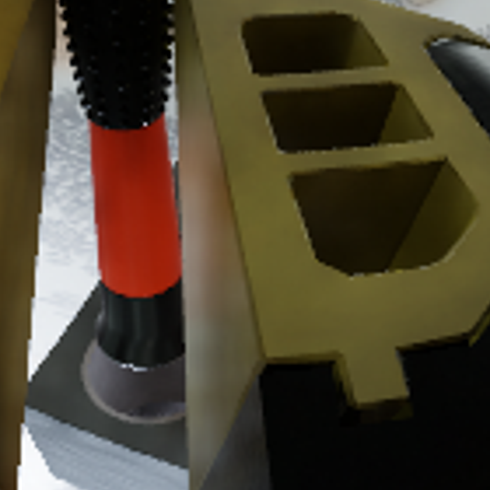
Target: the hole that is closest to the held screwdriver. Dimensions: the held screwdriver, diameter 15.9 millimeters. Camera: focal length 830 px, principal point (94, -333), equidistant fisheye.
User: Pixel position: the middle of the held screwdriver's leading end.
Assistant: (147, 335)
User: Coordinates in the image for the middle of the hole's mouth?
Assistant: (152, 366)
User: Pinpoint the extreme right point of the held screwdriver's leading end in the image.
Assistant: (197, 328)
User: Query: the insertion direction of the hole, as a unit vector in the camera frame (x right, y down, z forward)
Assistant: [0.11, 0.96, 0.25]
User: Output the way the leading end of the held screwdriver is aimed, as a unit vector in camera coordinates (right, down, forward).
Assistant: [0.09, 0.99, 0.09]
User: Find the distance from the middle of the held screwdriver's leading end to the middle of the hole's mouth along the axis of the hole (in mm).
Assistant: 15.5
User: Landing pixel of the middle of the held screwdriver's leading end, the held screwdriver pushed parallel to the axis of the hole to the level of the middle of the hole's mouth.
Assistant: (153, 375)
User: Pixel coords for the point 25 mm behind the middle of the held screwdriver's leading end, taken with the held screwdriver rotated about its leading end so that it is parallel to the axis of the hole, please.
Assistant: (133, 254)
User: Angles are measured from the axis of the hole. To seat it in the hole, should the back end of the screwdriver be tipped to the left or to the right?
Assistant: left
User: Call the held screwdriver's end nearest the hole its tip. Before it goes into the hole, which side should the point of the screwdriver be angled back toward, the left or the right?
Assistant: It should be angled back toward the right.
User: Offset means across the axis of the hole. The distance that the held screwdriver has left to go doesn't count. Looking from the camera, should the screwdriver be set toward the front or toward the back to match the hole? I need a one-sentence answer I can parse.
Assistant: It should be set toward the back.
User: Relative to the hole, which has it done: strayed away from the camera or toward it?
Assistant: toward
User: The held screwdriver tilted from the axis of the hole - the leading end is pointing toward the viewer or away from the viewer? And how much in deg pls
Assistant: 9 degrees toward
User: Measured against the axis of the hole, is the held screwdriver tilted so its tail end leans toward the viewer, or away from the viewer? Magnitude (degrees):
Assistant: 9 degrees away
